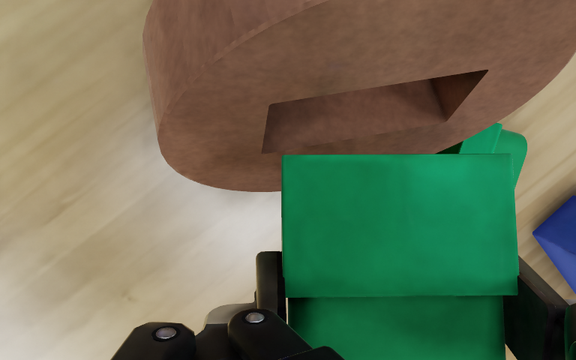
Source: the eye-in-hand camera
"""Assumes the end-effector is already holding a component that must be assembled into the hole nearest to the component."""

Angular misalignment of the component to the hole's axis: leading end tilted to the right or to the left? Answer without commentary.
right
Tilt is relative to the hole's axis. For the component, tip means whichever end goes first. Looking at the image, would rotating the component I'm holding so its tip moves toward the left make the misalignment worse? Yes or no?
No
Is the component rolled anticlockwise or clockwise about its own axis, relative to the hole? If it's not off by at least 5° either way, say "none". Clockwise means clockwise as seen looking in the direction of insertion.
anticlockwise
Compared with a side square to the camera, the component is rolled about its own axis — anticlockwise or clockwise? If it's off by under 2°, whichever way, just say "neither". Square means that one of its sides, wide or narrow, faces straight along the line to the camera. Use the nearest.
clockwise
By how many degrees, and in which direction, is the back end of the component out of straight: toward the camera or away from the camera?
9.3°, away from the camera
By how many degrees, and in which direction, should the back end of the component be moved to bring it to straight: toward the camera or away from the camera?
9.3°, toward the camera
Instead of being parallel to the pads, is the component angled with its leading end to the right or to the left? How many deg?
0.0°
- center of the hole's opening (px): (368, 114)
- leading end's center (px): (386, 162)
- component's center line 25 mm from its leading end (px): (389, 247)
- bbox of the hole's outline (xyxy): [261, 69, 489, 154]
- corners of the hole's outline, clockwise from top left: (269, 104), (489, 69), (446, 122), (261, 154)
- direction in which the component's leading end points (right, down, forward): [-0.01, -0.99, 0.12]
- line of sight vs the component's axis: 81.7°
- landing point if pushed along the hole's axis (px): (371, 113)
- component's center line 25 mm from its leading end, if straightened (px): (412, 242)
